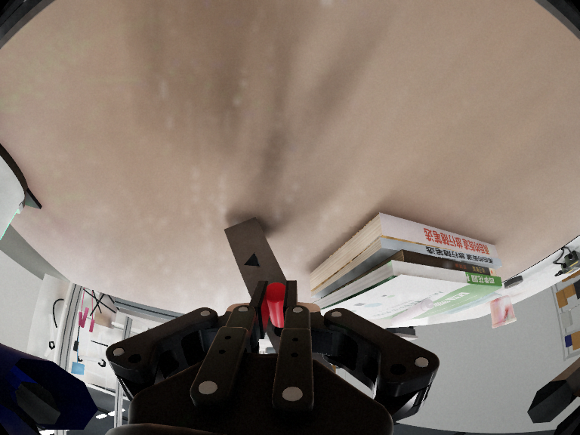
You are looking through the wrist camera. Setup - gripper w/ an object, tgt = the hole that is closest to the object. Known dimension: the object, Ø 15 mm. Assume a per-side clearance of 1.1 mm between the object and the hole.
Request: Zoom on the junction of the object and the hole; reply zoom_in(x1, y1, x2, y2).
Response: zoom_in(230, 260, 330, 360)
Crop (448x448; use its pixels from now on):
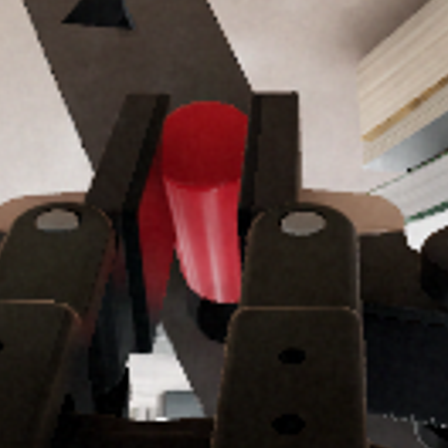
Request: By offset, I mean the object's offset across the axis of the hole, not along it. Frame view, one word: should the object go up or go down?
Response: down
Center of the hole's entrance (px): (237, 297)
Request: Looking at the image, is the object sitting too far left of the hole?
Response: Yes
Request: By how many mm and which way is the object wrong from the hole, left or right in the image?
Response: 1.3 mm left
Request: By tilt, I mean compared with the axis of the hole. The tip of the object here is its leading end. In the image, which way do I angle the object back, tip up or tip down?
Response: Tip up
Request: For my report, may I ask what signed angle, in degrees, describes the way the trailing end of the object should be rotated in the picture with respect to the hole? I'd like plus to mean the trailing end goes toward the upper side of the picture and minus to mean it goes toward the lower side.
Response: -16°
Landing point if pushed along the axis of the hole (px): (229, 269)
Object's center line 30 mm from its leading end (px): (212, 177)
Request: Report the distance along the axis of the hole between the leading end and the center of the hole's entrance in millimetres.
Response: Hard to tell from nearly end-on: about 0 to 8 mm. A look from the side would settle it.
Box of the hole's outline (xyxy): [185, 248, 289, 345]
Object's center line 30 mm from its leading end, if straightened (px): (217, 230)
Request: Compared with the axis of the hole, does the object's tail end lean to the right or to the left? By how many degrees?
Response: Left, 2°
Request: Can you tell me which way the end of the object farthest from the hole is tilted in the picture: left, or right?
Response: Left
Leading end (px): (228, 266)
